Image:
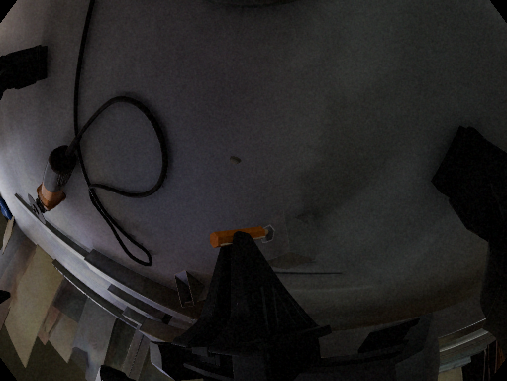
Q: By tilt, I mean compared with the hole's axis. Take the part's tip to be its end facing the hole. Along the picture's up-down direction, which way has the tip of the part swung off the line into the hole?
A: Upward
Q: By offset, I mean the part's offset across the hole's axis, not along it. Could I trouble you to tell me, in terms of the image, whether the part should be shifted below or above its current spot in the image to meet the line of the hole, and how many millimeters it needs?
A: Below, 3 mm
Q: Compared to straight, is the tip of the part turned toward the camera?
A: No
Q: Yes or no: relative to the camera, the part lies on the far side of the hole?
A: No
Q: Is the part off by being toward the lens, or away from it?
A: Toward the lens, 4 mm.
